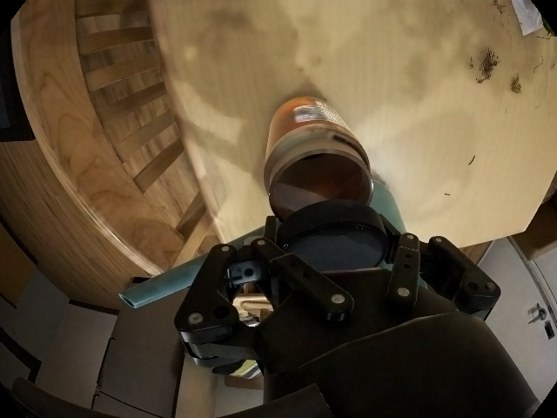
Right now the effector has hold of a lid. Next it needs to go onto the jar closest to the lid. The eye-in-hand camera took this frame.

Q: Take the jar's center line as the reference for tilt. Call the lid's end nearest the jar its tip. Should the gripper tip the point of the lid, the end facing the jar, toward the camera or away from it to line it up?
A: Away from it
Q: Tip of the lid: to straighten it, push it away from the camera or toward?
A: Away
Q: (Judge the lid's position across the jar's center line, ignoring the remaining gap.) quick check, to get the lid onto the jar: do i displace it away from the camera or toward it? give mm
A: toward the camera, 29.8 mm
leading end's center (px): (329, 239)
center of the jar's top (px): (322, 197)
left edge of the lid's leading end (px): (277, 249)
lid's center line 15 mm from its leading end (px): (333, 258)
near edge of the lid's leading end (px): (321, 201)
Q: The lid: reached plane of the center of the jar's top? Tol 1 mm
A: no
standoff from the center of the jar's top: 8.3 mm
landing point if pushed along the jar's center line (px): (328, 231)
